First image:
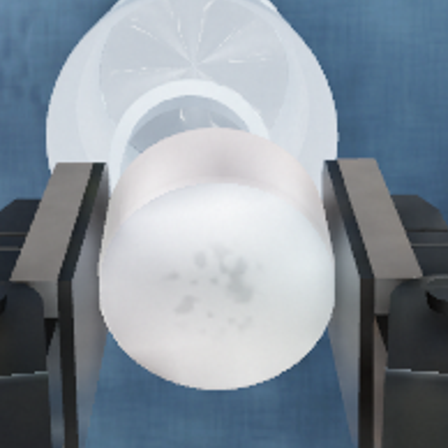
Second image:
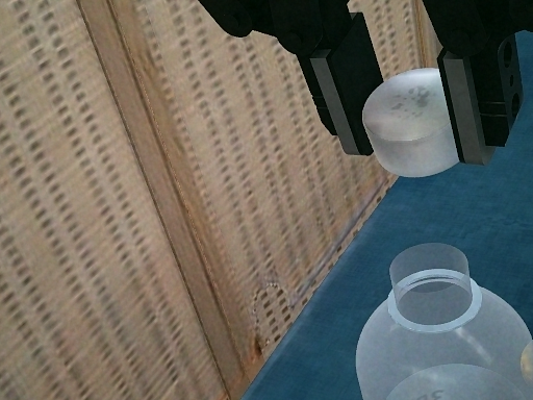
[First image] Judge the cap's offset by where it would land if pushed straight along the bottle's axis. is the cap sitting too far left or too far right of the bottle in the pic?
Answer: too far right
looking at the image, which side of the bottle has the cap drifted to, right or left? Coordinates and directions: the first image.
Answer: right
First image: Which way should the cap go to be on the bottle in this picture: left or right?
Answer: left
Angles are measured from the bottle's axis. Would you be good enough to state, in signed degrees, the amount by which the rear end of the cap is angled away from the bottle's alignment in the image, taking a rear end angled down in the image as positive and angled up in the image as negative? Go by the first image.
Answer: +15.1°
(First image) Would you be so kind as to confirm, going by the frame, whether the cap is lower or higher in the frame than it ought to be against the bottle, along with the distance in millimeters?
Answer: Higher, 4 mm
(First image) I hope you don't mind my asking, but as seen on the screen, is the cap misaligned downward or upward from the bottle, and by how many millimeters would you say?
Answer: Upward, 4 mm
